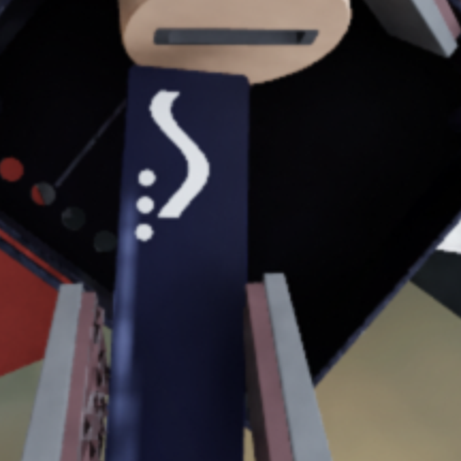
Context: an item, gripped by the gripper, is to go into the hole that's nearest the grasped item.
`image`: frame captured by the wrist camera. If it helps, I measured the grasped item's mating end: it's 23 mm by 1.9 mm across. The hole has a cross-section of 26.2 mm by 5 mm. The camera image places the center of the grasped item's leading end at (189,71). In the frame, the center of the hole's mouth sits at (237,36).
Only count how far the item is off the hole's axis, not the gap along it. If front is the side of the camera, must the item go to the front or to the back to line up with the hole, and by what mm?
To the front, 1.9 mm.
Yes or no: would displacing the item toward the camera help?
Yes
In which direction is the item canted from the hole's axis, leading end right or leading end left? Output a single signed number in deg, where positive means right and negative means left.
7
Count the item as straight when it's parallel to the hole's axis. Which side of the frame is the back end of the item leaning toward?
Left
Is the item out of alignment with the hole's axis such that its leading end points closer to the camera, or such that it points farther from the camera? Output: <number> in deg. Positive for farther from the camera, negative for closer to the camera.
-1
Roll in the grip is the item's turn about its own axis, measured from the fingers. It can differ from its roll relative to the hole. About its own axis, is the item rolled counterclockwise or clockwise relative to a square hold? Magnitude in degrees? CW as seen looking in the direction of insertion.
5° clockwise
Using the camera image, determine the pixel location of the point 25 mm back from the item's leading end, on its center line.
(185,197)
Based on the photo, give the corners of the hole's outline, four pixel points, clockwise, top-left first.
(170,29), (306,30), (299,43), (167,43)
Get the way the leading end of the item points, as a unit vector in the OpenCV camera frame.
[0.01, -0.97, 0.23]
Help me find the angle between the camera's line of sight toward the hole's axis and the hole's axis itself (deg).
61
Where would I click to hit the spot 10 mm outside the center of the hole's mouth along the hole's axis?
(243,84)
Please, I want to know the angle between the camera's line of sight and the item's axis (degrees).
64
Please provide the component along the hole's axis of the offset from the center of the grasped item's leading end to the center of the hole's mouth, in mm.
5.0
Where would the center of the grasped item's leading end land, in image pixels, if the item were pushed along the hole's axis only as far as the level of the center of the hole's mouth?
(186,47)
